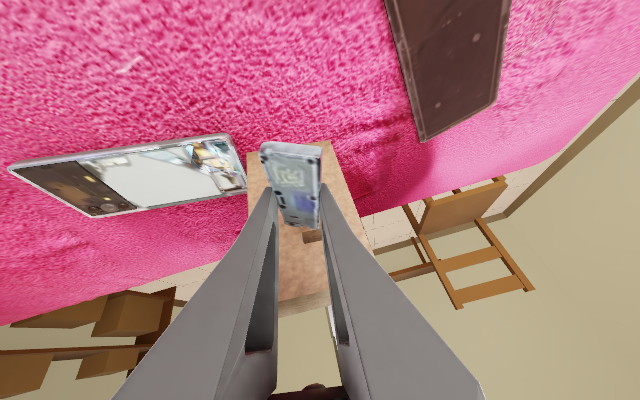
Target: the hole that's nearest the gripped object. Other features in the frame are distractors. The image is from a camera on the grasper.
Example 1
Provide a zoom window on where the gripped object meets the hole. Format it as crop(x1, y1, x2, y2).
crop(230, 90, 440, 300)
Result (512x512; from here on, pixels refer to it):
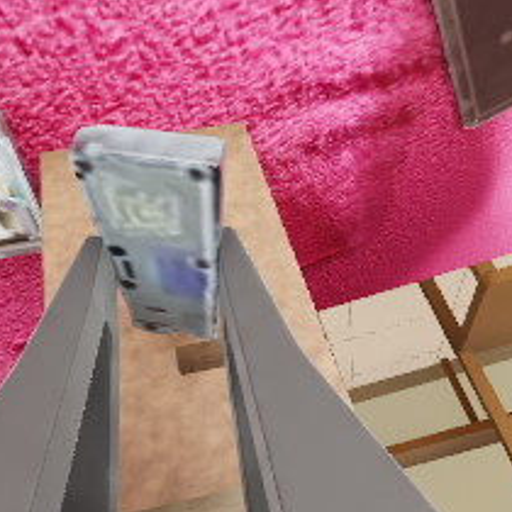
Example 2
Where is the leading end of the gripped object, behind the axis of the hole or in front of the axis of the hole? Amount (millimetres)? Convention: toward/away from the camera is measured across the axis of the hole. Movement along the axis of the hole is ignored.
0.8 mm in front
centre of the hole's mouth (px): (220, 352)
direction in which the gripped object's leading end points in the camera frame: [0.00, 0.49, 0.87]
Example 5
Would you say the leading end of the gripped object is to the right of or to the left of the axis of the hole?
left
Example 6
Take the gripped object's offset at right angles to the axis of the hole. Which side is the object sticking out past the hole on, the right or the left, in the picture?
left
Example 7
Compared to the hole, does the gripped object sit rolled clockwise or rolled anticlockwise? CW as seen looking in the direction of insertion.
clockwise
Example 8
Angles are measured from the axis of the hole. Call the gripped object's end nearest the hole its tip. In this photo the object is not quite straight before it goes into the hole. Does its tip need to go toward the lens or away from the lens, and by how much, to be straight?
Toward the lens, 6.0°
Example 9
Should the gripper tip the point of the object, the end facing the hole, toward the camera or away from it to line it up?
Toward the camera
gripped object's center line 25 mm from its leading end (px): (167, 281)
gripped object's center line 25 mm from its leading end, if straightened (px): (167, 271)
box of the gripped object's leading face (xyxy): [138, 314, 214, 342]
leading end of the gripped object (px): (176, 328)
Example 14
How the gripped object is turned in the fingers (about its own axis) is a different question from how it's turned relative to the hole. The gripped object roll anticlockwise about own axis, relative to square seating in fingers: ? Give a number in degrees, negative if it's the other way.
-14.4
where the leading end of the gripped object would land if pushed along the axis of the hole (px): (181, 358)
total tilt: 6.0°
